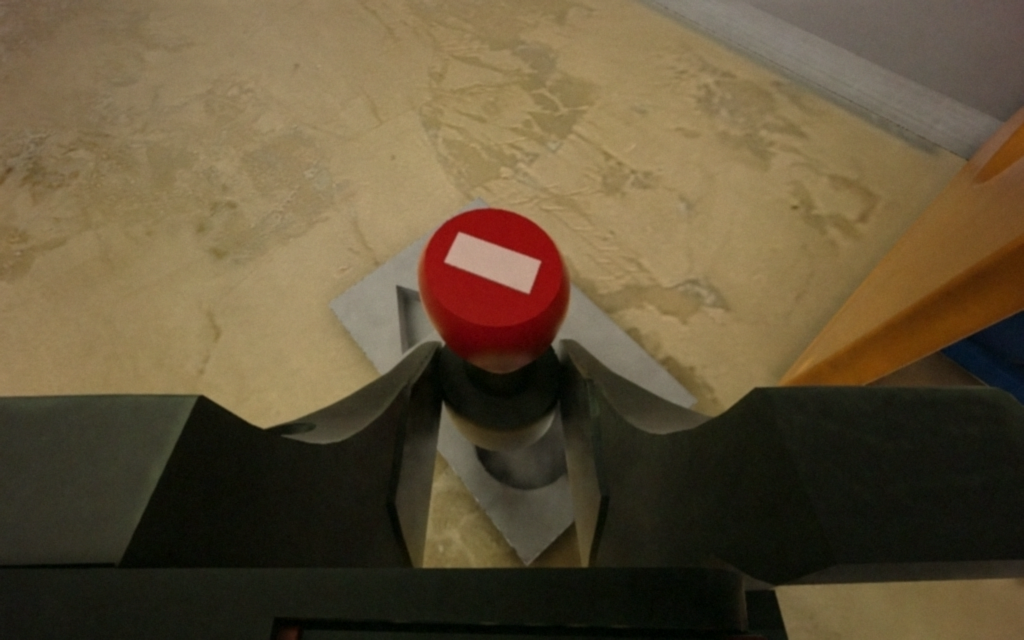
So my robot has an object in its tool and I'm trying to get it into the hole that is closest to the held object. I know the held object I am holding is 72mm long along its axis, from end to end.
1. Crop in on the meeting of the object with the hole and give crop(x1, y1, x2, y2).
crop(290, 230, 630, 570)
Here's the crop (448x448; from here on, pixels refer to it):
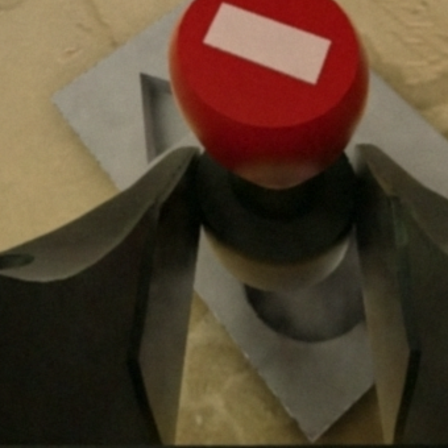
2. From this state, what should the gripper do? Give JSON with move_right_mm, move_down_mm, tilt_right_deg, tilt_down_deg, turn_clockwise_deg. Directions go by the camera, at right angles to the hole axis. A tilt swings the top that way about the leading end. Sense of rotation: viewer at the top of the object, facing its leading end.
{"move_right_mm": 6.6, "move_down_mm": 8.5, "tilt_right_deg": -3, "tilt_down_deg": 6, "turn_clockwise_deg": 0}
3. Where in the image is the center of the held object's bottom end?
(276, 218)
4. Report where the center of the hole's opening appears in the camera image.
(306, 266)
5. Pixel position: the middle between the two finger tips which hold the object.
(275, 138)
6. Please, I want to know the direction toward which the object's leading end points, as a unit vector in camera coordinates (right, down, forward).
[0.02, 0.51, 0.86]
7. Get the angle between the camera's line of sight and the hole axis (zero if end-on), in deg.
11.5°
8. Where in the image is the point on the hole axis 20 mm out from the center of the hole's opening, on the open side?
(302, 250)
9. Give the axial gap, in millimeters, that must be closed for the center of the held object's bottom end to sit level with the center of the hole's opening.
Hard to tell from nearly end-on: probably 7 to 26 mm. A side view would help.
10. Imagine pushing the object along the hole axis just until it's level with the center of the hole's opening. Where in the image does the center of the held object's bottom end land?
(282, 236)
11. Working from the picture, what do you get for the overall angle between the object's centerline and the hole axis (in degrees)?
6.6°
